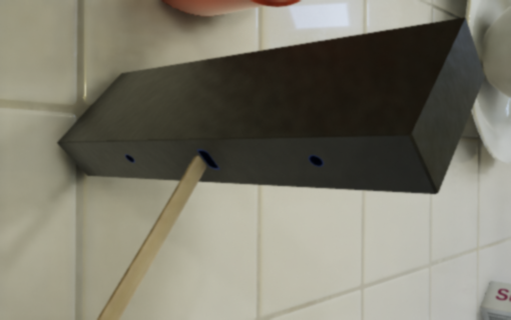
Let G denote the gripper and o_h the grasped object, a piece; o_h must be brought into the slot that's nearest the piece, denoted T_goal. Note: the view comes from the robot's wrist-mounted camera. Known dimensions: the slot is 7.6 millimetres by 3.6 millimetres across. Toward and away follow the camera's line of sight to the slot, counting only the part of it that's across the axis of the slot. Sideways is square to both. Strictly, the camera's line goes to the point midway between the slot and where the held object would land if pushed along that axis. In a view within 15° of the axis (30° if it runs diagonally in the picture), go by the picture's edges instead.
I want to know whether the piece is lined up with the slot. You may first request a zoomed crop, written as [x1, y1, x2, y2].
[120, 140, 230, 250]
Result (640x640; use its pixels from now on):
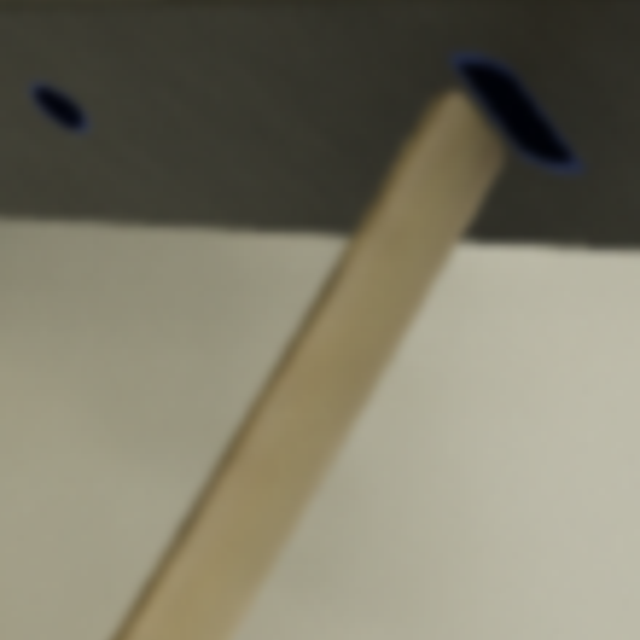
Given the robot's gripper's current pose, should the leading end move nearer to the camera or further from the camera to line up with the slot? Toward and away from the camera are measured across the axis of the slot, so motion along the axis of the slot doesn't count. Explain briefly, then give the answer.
Leading end at (474, 120), slot at (516, 113)
Gap along the axis ≈ 2.6 mm
Pushed straight in, it lands at (500, 85)
Its miss has a component of 13.9 px nearer to the camera
Scale that way ≈ 9.01 px/mm
Offset = 13.9 / 9.01 = 1.5 mm
So: Further
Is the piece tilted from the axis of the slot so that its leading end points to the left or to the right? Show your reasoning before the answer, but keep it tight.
Leading end at (474, 120)
20 mm back along its center line: (289, 414)
If it were straight, that would be at (262, 414)
The difference has a component of 22.9 px to the right
At about 20.59 px/mm, that's 22.9 / 20.59 = 1.1 mm
Its tail end leans asin(1.1 / 20) = 3° that way, so its leading end points to the left
So: Left
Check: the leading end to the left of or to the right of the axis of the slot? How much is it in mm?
Left, 1.6 mm
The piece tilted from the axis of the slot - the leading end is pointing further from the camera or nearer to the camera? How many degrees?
Further, 5°
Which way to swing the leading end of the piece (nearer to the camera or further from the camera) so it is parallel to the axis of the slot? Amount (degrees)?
Nearer, 5°
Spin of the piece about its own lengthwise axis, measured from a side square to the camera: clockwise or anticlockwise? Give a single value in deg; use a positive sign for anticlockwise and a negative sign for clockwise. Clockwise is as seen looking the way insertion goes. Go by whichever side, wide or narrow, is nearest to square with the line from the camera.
-34
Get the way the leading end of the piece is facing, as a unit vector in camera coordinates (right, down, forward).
[0.39, -0.71, 0.58]
